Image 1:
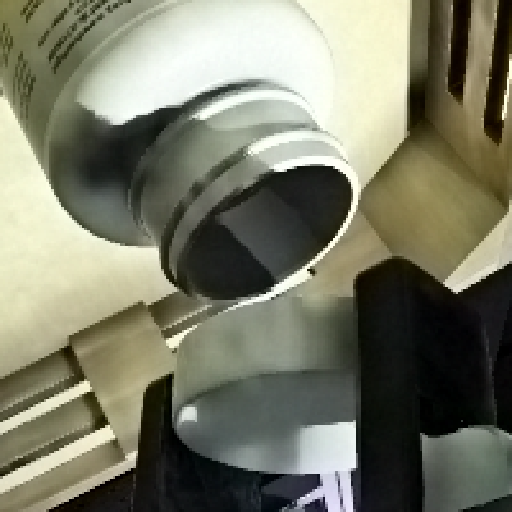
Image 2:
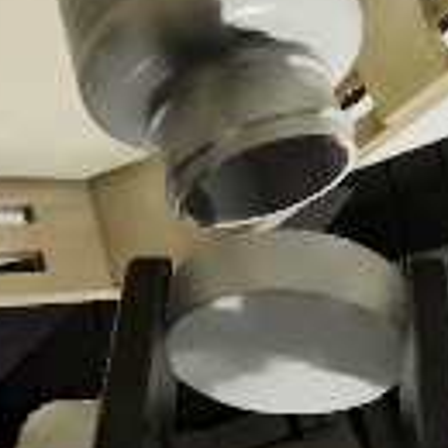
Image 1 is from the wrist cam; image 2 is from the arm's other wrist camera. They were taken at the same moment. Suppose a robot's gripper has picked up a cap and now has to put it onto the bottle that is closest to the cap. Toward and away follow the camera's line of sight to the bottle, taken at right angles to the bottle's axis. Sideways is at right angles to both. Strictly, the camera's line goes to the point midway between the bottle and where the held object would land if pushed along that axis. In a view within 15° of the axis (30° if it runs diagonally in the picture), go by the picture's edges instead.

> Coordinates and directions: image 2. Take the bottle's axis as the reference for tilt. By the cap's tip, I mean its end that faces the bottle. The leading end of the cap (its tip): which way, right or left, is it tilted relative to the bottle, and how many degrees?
Right, 18°

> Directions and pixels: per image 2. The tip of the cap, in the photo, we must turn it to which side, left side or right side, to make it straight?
left

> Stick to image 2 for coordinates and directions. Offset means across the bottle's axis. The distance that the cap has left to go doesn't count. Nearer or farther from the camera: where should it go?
farther

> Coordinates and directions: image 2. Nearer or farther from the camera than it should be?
nearer

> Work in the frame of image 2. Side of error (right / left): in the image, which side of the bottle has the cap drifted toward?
Left

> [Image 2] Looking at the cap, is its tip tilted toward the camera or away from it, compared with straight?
away
